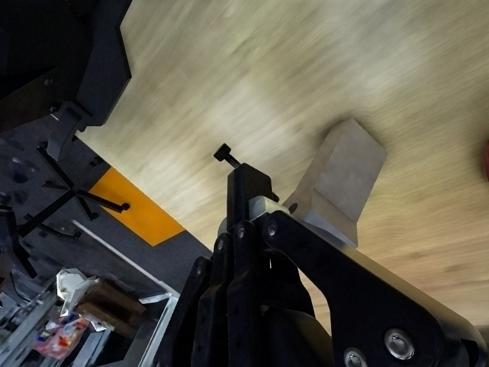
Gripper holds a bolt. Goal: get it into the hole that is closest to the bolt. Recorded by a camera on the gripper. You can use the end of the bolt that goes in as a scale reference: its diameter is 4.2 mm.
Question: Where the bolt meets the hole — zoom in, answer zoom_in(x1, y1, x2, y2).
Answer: zoom_in(250, 160, 350, 260)
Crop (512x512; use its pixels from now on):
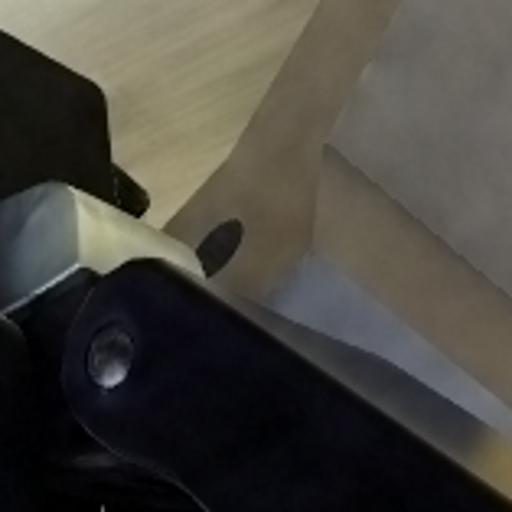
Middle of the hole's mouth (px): (216, 249)
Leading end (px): (140, 209)
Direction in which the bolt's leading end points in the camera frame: [0.73, 0.63, 0.26]
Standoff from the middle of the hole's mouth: 13 mm
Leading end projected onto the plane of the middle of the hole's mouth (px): (220, 272)
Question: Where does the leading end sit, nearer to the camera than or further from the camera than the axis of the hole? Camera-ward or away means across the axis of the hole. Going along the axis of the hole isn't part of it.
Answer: Nearer
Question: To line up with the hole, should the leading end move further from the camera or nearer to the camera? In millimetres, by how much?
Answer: 5 mm further
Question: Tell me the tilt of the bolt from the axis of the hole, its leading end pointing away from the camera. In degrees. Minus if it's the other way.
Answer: 1.9
